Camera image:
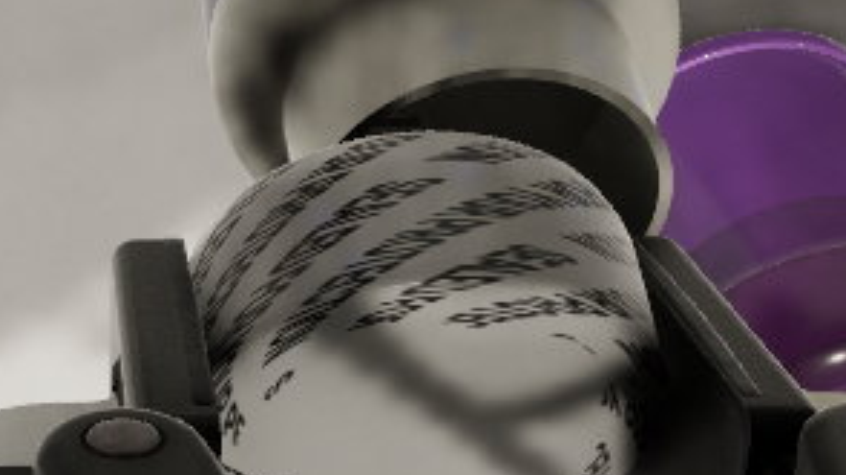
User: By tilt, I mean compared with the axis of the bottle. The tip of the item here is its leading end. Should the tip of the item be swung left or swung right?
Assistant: It should be swung left.

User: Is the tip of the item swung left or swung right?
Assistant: It's swung right.

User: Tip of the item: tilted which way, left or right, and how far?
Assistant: 3° to the right

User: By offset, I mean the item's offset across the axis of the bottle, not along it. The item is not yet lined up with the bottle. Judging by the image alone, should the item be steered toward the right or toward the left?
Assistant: Toward the right

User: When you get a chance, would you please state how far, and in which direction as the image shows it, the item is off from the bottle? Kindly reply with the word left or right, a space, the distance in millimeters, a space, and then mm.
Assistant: left 9 mm

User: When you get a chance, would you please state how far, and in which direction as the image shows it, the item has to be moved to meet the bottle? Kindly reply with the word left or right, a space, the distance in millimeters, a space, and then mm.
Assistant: right 9 mm

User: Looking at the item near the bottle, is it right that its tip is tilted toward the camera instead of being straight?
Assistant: Yes

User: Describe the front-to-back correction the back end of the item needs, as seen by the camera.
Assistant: Leaning toward the camera
